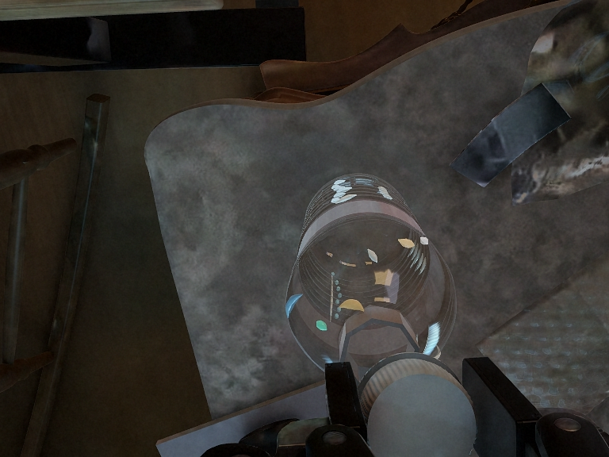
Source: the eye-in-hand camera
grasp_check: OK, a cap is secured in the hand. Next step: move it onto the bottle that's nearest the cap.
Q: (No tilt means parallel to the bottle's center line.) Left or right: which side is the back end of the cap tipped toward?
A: Right
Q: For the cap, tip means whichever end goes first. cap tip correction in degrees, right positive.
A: 6.4
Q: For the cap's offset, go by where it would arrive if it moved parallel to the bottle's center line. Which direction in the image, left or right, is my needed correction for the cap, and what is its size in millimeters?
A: Left, 5 mm
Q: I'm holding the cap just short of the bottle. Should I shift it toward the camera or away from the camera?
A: I should shift it toward the camera.
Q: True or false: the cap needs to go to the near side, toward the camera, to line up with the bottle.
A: True
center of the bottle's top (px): (379, 355)
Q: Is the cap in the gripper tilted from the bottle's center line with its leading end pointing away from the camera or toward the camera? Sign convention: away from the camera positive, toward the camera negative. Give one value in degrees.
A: 10.7
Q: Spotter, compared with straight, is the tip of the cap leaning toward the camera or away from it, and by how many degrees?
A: Away from the camera, 10.7°
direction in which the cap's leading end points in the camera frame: [-0.02, -0.01, 1.00]
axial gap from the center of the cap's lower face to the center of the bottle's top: 22 mm
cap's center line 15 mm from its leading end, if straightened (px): (416, 439)
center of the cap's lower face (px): (409, 408)
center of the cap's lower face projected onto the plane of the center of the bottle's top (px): (400, 371)
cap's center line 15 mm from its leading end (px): (421, 427)
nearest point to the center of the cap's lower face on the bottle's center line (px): (385, 391)
